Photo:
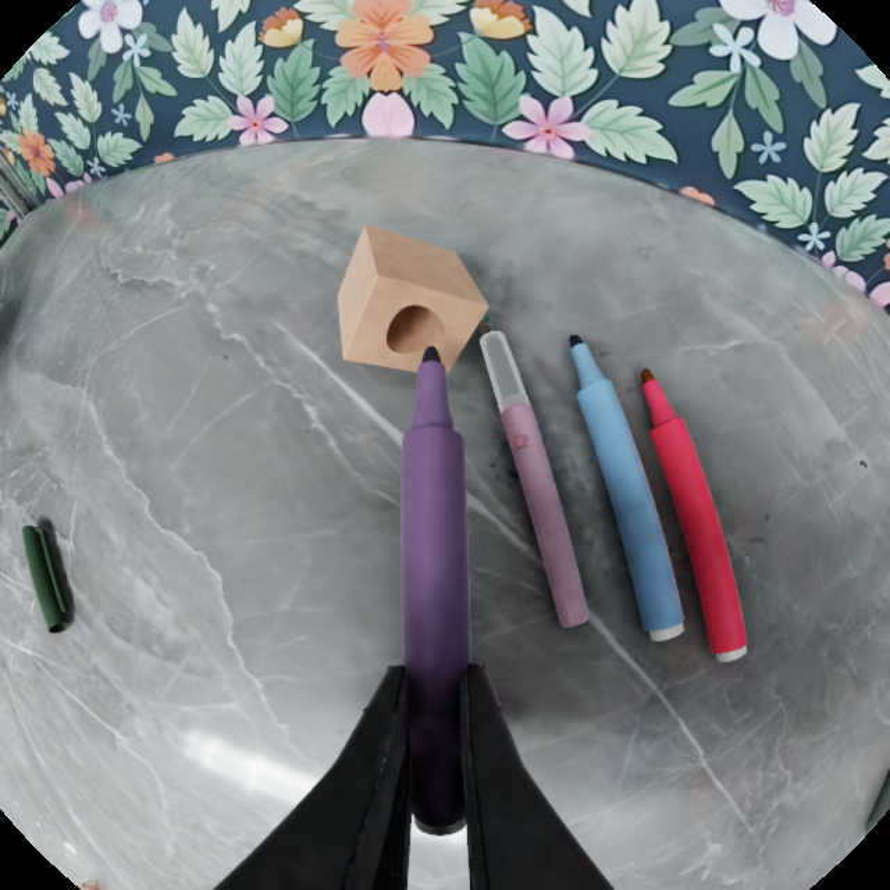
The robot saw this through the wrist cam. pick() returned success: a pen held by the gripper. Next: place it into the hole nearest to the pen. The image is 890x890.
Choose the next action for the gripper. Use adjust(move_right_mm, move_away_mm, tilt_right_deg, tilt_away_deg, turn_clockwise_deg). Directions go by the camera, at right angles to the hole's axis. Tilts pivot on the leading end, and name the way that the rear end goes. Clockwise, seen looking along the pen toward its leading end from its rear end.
adjust(-3.2, 2.4, 16, -15, 0)
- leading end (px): (431,345)
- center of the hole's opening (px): (414,331)
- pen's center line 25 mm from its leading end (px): (432,431)
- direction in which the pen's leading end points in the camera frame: [-0.02, -0.95, 0.32]
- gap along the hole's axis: 11 mm
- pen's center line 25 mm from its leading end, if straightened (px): (456,413)
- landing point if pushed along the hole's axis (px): (423,321)
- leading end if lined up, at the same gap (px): (422,355)
